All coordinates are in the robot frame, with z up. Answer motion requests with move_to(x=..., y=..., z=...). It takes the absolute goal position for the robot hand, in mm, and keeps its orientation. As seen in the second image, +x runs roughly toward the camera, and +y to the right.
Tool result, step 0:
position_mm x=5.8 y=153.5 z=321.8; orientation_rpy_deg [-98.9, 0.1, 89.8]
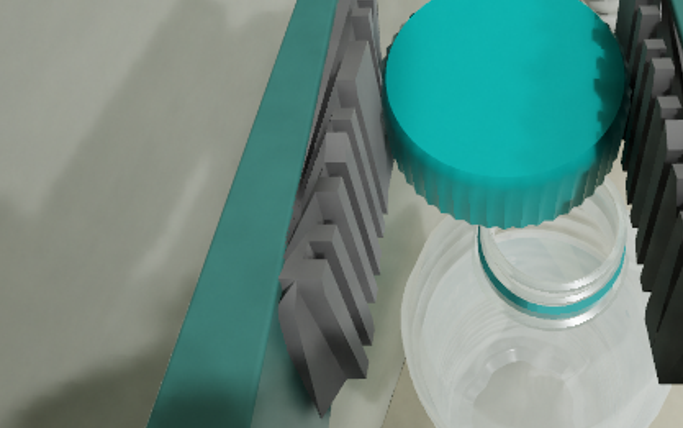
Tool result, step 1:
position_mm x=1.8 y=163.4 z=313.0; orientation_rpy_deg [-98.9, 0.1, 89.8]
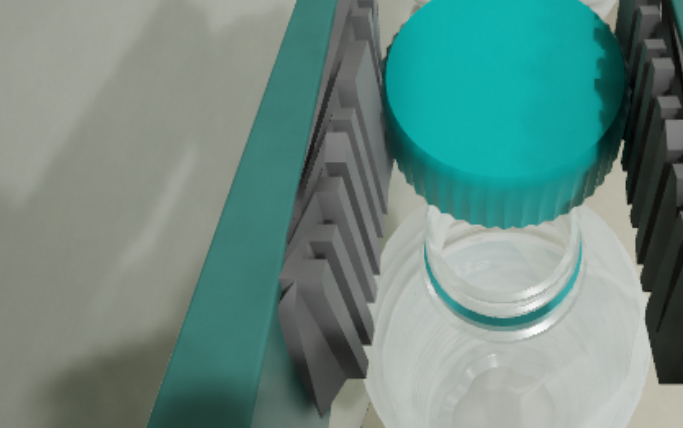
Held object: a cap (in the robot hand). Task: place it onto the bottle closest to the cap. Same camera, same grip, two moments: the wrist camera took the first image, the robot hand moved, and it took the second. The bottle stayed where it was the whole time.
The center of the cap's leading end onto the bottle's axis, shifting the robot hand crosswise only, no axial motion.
move_to(x=3.5, y=162.8, z=313.0)

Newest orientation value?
[-98.9, 0.1, 89.8]
